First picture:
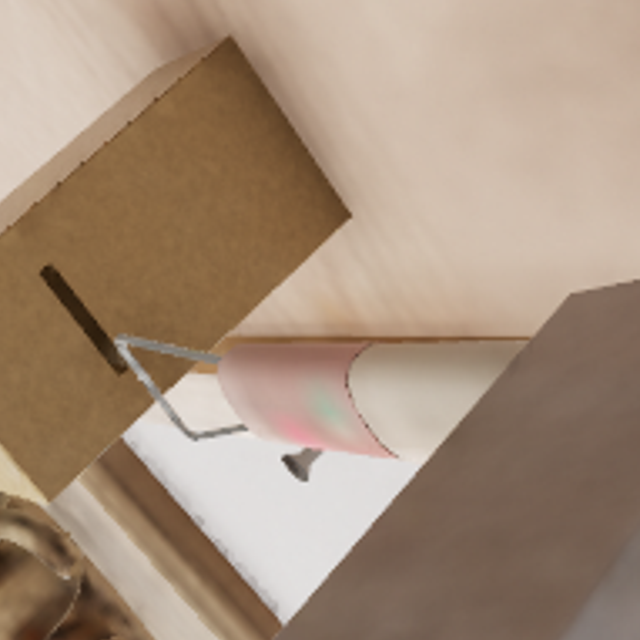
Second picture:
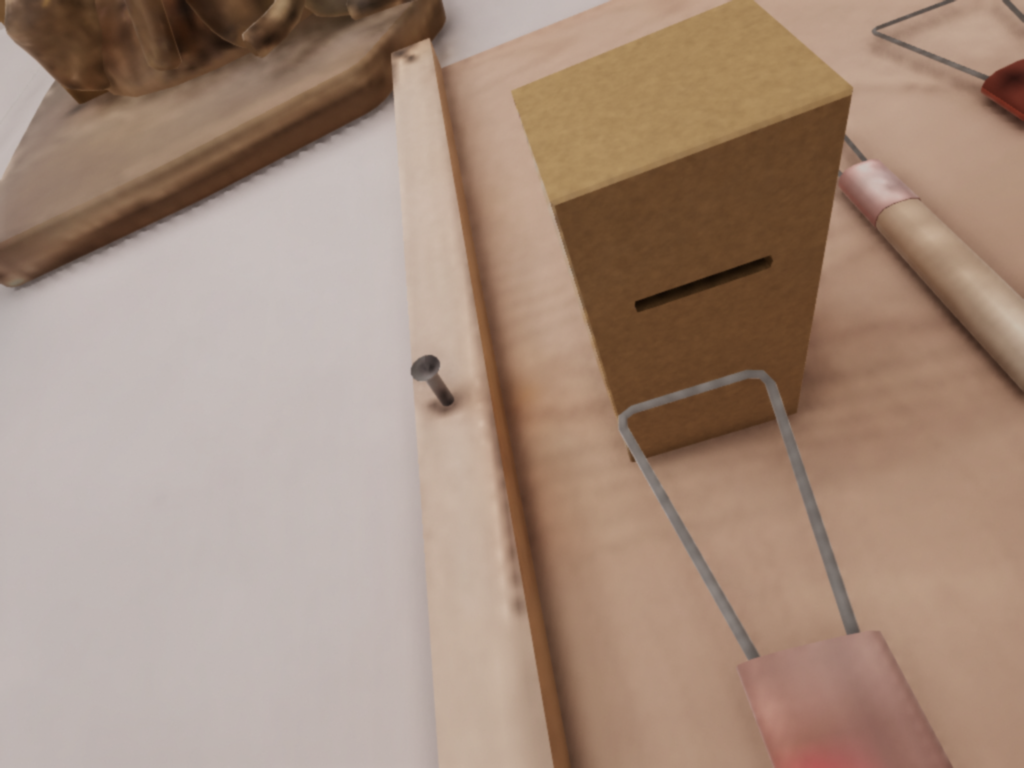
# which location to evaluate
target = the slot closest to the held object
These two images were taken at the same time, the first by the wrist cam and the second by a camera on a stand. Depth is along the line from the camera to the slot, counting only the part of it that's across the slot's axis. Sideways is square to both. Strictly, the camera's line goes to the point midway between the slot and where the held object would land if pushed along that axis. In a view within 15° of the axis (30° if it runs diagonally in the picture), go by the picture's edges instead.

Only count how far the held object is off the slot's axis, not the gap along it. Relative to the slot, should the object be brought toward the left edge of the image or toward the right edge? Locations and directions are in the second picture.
It should be brought toward the right edge.

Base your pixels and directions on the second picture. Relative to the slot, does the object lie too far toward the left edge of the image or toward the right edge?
It lies too far toward the left edge.

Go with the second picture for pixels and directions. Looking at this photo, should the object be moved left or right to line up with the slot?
It should be moved right.

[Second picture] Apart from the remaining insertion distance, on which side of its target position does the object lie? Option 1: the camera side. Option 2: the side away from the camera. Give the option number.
1

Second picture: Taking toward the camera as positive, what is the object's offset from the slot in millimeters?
7 mm

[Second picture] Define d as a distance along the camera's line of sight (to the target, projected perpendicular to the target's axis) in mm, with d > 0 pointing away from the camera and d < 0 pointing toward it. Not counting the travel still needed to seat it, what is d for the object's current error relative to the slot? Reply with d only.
-7
